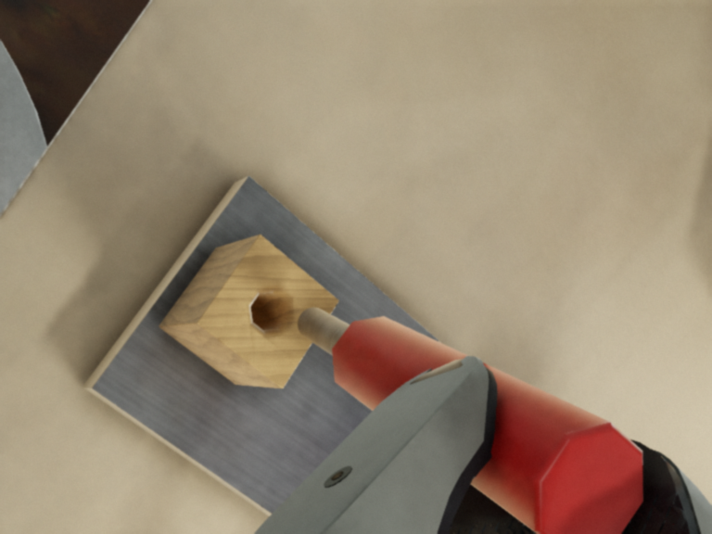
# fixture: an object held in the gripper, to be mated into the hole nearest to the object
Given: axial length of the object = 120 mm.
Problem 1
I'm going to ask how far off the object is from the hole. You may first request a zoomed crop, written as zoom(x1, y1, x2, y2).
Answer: zoom(210, 250, 390, 430)
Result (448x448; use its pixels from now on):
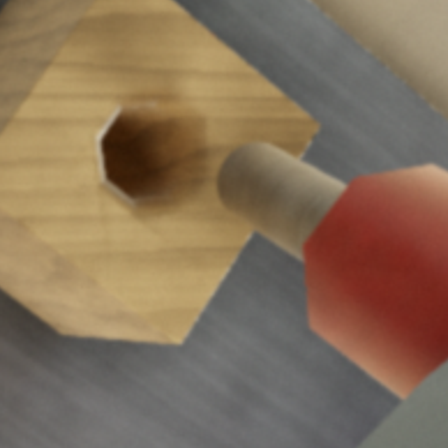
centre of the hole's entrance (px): (152, 151)
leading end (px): (253, 180)
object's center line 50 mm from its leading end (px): (441, 293)
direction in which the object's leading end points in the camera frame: [-0.37, -0.13, 0.92]
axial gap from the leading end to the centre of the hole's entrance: 8.3 mm
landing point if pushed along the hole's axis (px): (219, 182)
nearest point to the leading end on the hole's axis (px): (184, 148)
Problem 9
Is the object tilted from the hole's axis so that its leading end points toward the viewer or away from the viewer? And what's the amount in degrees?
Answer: away, 9°
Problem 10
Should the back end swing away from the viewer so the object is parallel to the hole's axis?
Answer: yes
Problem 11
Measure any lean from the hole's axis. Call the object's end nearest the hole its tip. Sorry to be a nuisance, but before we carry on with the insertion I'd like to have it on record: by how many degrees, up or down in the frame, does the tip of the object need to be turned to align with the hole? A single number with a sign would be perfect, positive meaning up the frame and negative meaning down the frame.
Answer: -12°
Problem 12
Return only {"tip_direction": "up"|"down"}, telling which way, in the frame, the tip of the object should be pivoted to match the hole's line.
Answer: {"tip_direction": "down"}
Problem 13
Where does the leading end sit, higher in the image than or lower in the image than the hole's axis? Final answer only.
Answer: lower
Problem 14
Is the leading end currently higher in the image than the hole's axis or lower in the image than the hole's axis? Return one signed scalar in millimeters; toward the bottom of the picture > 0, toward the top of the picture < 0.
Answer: 4.0
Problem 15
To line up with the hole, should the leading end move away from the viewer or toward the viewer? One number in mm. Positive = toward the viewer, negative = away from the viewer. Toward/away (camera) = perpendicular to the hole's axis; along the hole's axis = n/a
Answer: 7.7
